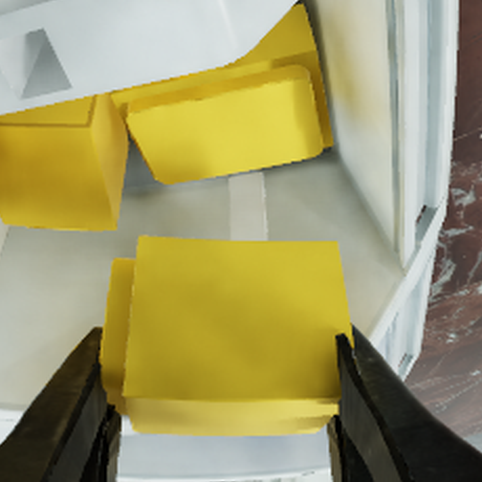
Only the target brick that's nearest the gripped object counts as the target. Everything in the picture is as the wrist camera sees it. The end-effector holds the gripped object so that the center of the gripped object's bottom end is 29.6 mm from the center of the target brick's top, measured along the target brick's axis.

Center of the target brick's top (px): [227, 137]
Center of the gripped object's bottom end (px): [231, 277]
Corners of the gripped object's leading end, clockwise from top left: [138, 234], [337, 239], [303, 307], [142, 303]
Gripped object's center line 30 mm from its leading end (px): [233, 412]
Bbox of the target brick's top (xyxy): [120, 74, 325, 187]
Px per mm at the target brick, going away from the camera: 3.0
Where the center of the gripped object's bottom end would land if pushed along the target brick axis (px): [227, 173]
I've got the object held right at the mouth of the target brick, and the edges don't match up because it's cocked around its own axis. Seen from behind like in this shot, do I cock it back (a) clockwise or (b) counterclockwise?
b
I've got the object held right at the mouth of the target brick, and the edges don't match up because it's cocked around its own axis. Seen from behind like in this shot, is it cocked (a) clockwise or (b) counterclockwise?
a
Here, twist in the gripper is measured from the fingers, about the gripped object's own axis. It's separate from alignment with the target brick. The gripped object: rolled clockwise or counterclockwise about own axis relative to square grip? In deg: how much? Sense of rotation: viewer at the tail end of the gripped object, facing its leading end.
Clockwise, 6 degrees
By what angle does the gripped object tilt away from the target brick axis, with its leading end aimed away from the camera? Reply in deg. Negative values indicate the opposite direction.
-1
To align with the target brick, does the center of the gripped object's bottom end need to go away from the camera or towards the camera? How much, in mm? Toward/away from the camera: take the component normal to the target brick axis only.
Towards, 13.0 mm
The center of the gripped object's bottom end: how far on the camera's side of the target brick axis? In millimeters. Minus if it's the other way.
-13.0
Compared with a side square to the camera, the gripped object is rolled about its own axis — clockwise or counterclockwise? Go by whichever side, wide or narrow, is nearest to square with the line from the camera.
Clockwise
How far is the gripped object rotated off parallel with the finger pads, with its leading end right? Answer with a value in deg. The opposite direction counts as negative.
0
